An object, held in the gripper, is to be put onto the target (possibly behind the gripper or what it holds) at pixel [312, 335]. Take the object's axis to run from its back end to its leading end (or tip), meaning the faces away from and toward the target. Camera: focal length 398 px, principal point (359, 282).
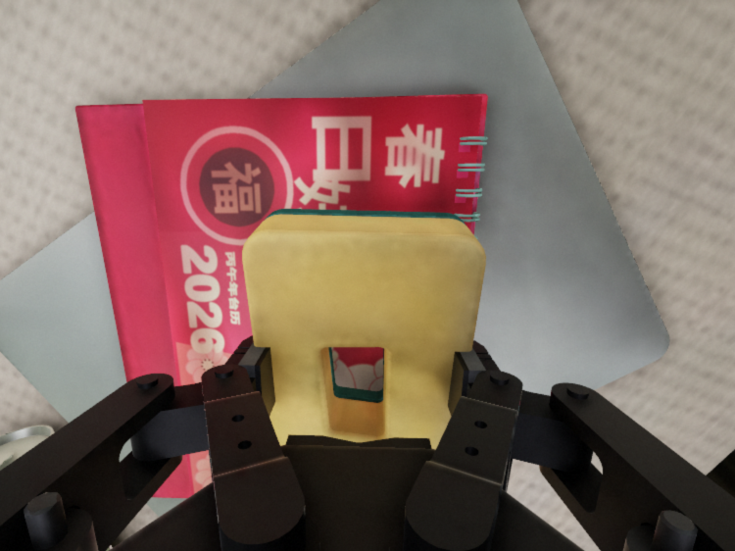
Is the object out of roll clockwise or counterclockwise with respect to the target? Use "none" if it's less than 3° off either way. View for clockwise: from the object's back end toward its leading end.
none
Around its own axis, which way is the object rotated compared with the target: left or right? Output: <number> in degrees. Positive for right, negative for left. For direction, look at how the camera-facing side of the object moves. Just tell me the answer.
1
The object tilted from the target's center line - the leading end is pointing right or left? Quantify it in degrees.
2° left
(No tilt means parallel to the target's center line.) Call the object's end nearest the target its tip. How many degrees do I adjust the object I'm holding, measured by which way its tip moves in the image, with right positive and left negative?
2°
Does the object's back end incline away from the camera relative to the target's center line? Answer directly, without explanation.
Yes
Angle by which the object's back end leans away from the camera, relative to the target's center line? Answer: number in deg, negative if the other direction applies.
7
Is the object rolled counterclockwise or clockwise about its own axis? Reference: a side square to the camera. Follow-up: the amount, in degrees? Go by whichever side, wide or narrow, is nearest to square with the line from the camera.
0°
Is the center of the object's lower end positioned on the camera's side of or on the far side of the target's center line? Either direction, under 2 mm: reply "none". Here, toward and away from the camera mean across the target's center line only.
Camera's side
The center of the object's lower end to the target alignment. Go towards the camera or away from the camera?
Away
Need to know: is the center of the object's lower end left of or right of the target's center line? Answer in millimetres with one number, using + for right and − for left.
22
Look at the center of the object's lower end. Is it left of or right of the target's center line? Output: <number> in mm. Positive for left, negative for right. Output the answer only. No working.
-22
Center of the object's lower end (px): (361, 346)
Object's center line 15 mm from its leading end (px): (360, 369)
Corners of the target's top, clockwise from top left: (135, 94), (483, 95), (445, 515), (192, 505)
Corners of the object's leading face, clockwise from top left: (261, 207), (470, 212), (437, 451), (281, 446)
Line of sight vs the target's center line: 26°
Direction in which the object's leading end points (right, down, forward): [0.02, -0.41, 0.91]
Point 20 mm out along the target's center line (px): (305, 354)
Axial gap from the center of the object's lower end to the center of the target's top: 29 mm
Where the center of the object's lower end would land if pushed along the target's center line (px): (363, 319)
